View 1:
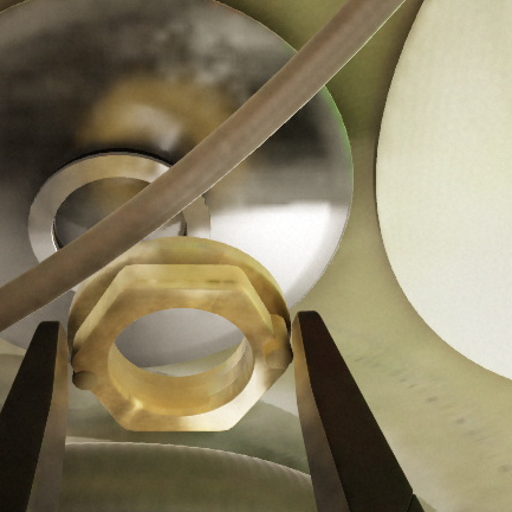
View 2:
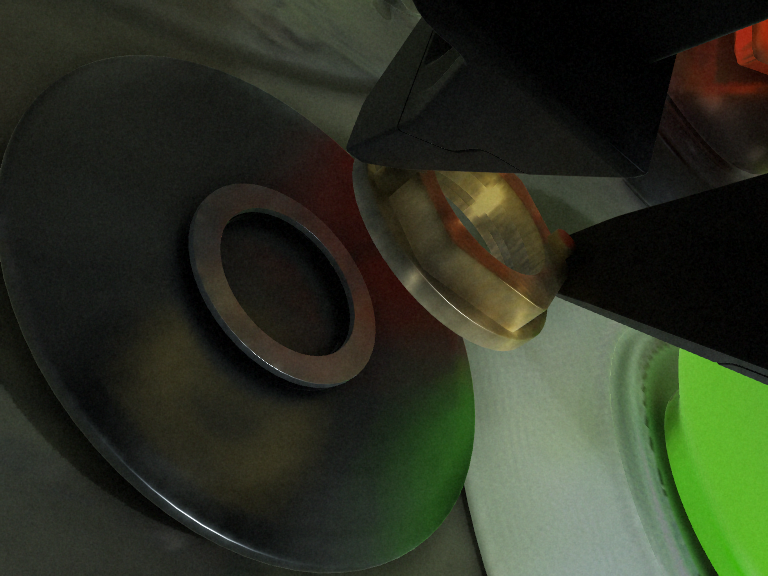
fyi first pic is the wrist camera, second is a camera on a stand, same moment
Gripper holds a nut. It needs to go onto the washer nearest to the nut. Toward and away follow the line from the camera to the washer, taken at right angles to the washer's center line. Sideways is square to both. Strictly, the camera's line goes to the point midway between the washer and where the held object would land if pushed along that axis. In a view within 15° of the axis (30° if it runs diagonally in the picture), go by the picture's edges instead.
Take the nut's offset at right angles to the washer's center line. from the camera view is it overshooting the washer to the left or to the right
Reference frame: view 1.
to the right
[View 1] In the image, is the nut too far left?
No
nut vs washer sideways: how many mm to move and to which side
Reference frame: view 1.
12.9 mm, left
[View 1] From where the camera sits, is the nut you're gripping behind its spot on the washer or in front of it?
Behind
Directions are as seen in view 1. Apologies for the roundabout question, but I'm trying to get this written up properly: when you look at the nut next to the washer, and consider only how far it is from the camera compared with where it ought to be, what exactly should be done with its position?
Move it closer to the camera
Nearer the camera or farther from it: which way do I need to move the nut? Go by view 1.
Nearer the camera.
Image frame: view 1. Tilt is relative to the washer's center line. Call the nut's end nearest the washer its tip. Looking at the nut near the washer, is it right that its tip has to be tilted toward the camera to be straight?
Yes
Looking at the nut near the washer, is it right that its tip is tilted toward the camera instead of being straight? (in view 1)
No
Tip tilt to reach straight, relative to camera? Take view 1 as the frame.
3.5° toward the camera.
